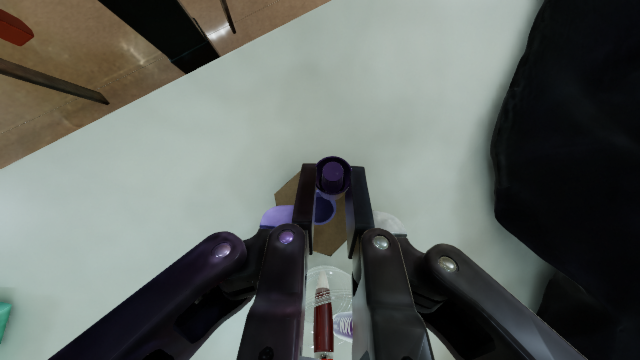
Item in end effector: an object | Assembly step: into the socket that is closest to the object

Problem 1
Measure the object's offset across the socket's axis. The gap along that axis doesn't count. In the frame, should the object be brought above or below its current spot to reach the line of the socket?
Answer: Below

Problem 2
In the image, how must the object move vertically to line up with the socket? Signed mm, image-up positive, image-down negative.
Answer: -9.3 mm
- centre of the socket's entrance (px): (318, 207)
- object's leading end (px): (331, 186)
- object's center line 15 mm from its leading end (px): (332, 179)
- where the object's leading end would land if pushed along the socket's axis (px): (331, 192)
